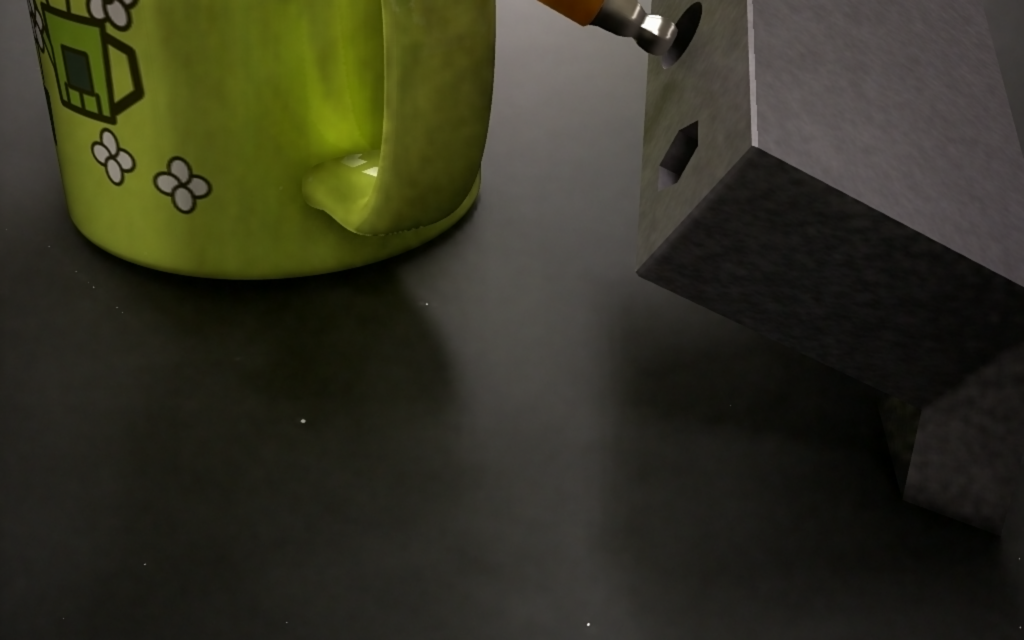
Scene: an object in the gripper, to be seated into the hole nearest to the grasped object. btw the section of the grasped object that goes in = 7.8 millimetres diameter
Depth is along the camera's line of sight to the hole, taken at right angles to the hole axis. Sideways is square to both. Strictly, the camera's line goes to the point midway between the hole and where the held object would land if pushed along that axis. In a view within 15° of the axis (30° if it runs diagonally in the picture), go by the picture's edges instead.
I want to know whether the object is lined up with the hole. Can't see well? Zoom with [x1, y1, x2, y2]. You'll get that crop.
[570, 0, 750, 180]
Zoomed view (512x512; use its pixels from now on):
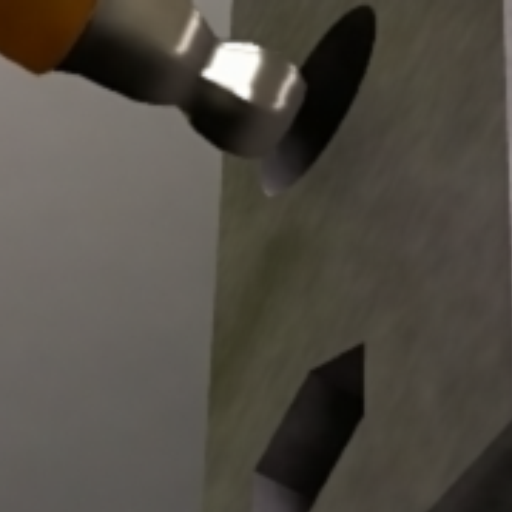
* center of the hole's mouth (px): (317, 100)
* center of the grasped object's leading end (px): (285, 121)
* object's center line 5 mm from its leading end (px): (194, 69)
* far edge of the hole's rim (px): (290, 86)
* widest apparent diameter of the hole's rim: 214 px
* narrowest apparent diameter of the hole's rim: 63 px
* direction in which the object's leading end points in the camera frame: [0.87, 0.44, 0.20]
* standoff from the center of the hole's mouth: 2 mm
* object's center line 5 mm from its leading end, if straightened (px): (195, 73)
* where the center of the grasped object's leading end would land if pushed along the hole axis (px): (328, 145)
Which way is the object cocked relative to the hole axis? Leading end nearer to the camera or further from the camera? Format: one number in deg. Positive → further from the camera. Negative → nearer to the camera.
-5
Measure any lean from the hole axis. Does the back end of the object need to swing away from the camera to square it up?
No
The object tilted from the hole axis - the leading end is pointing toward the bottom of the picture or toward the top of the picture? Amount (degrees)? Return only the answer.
down, 1°
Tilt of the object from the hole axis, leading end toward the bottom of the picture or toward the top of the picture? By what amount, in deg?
down, 1°
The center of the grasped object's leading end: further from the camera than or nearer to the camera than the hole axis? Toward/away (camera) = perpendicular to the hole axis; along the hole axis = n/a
nearer
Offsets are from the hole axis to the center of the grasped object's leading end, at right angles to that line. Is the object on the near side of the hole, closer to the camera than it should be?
Yes
